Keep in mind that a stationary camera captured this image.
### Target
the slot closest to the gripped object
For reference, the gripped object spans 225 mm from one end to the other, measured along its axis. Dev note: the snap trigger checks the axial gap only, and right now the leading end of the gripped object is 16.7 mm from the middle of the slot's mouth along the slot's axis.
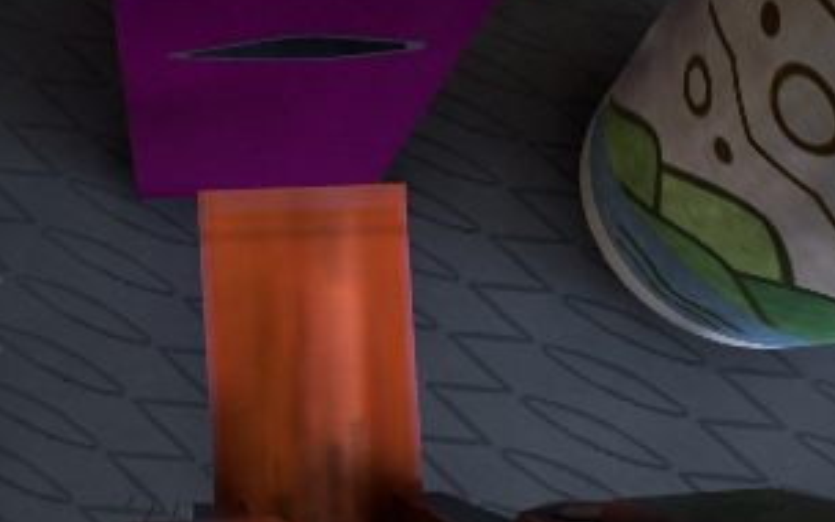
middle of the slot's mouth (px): (296, 48)
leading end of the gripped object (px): (301, 186)
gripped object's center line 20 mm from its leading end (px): (309, 346)
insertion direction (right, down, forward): [-0.05, -0.97, 0.26]
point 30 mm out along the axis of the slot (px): (314, 282)
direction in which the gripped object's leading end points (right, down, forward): [-0.05, -1.00, 0.06]
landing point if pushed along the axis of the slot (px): (292, 63)

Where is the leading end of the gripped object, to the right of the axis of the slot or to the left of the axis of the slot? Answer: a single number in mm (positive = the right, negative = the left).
-0.7

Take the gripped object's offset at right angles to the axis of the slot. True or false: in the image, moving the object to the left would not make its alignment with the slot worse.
False

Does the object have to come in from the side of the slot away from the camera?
Yes

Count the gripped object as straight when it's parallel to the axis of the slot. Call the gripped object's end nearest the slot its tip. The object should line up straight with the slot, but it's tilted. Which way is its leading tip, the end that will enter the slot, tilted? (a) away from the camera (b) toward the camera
b

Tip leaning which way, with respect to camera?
Toward the camera.
